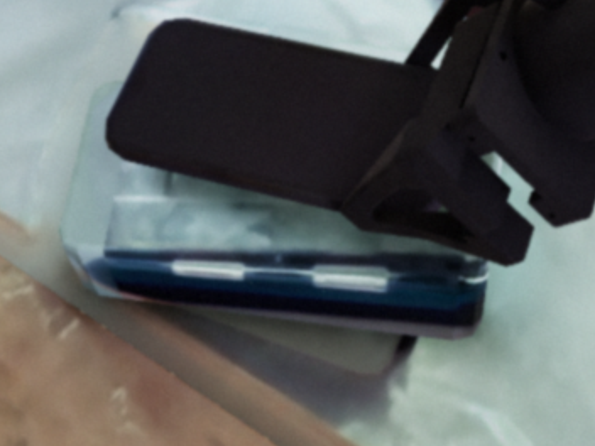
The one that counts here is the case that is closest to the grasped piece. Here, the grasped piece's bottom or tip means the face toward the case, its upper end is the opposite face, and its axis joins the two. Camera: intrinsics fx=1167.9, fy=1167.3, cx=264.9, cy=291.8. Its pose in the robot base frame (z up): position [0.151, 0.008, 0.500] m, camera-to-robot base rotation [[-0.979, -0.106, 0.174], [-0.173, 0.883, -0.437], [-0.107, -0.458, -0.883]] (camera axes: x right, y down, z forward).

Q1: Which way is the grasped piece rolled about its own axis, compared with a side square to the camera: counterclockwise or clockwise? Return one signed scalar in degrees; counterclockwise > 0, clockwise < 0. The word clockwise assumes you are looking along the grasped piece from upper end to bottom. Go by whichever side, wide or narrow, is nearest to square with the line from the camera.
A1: -29.2
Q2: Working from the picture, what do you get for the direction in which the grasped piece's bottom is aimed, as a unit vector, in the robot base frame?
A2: [-0.03, 0.00, -1.00]
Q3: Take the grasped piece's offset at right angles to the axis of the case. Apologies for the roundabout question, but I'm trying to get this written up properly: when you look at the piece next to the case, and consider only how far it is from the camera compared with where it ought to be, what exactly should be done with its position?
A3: Move it closer to the camera
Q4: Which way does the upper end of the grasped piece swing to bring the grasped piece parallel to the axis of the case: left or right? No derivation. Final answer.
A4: right
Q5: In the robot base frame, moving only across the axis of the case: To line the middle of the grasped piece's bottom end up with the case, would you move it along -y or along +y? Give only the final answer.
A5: +y
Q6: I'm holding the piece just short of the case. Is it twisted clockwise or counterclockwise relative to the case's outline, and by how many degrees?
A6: Clockwise, 12.7 degrees.
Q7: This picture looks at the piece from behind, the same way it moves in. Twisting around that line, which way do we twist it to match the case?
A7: Counterclockwise.
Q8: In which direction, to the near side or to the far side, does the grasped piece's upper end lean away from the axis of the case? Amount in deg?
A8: 0.5° to the far side
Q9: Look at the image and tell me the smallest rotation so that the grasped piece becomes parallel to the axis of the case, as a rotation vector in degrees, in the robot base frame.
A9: [0, -2, 0]
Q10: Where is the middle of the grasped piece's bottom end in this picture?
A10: (291, 123)
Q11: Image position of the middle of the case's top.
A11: (280, 177)
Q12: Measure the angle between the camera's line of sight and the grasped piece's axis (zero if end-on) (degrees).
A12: 36.4
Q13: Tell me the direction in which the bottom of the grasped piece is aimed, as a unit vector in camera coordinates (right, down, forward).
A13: [0.13, 0.46, 0.88]
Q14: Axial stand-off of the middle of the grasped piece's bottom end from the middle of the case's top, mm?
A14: 28.6 mm
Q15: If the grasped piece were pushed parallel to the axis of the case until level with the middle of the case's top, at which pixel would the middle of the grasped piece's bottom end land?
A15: (296, 159)
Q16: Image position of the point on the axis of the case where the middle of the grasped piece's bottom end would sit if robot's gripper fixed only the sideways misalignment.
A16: (273, 142)
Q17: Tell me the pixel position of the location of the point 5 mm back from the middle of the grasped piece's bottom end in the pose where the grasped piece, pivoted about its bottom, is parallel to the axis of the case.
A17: (290, 116)
